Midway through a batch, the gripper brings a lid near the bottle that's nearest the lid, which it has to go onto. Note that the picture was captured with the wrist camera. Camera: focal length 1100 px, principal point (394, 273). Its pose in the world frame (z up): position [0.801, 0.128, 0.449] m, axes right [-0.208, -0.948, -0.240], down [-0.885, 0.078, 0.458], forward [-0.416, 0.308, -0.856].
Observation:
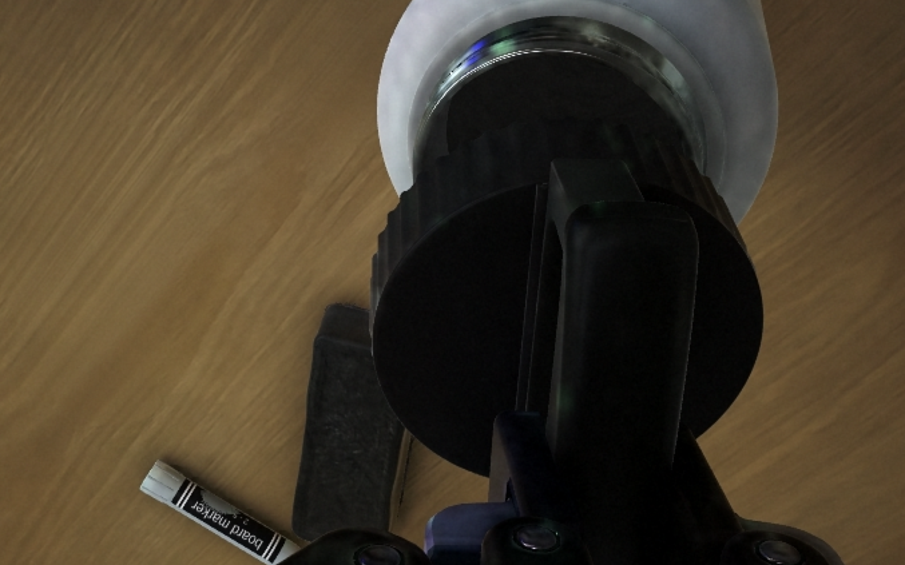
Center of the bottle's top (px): (550, 186)
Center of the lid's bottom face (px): (551, 279)
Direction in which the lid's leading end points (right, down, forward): [0.00, -0.55, 0.83]
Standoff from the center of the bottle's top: 19.2 mm
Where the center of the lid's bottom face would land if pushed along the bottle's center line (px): (562, 235)
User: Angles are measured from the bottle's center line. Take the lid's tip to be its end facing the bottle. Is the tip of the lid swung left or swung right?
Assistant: It's swung left.
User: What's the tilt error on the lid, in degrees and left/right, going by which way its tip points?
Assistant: 14° left
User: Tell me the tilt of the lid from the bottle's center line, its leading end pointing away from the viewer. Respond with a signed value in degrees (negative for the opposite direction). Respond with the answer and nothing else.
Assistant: -3
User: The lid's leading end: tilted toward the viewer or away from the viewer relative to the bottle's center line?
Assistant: Toward
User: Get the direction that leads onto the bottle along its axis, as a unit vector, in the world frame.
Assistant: [0.00, 0.00, -1.00]
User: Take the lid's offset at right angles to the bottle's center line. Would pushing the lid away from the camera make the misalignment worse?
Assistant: Yes
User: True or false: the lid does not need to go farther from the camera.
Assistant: True
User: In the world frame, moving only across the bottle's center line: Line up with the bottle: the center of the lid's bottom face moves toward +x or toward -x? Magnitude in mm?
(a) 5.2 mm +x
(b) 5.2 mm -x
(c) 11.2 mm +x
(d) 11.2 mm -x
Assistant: c
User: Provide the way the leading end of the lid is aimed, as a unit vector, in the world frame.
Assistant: [0.14, 0.21, -0.97]
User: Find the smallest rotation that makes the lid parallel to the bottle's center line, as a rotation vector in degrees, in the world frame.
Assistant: [-12, 8, 0]
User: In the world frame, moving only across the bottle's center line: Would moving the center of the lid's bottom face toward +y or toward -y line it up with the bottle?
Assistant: +y
